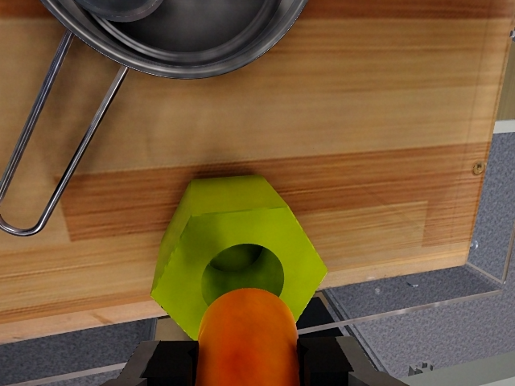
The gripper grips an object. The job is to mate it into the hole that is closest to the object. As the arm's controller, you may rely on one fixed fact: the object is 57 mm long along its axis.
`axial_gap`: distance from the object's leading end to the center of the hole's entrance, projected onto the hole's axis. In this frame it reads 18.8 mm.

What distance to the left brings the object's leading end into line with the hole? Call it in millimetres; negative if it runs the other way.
-2.7

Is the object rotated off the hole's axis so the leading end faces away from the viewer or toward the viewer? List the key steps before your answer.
Leading end at [249, 332]
10 mm back along its center line: [249, 355]
If it were straight, that would be at [255, 358]
The difference has a component of 3.9 px toward the viewer
At about 2.68 px/mm, that's 3.9 / 2.68 = 1.5 mm
Its rear end leans asin(1.5 / 10) = 9° that way, so its leading end points away from the viewer
Answer: away

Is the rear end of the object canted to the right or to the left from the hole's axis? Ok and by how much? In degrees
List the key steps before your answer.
Leading end at [249, 332]
10 mm back along its center line: [249, 355]
If it were straight, that would be at [255, 358]
The difference has a component of 4.9 px to the left
At about 3.54 px/mm, that's 4.9 / 3.54 = 1.4 mm
Its rear end leans asin(1.4 / 10) = 8° that way, so its leading end points to the right
Answer: left, 8°

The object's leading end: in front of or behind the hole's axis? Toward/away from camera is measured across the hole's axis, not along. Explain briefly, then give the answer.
Leading end at [249, 332], hole at [244, 283]
Gap along the axis ≈ 18.8 mm
Pushed straight in, it lands at [240, 296]
Its miss has a component of 11.3 px away from the viewer
Scale that way ≈ 2.26 px/mm
Offset = 11.3 / 2.26 = 5.0 mm
Answer: behind
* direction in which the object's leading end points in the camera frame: [-0.04, -0.20, 0.98]
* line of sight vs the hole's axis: 35°
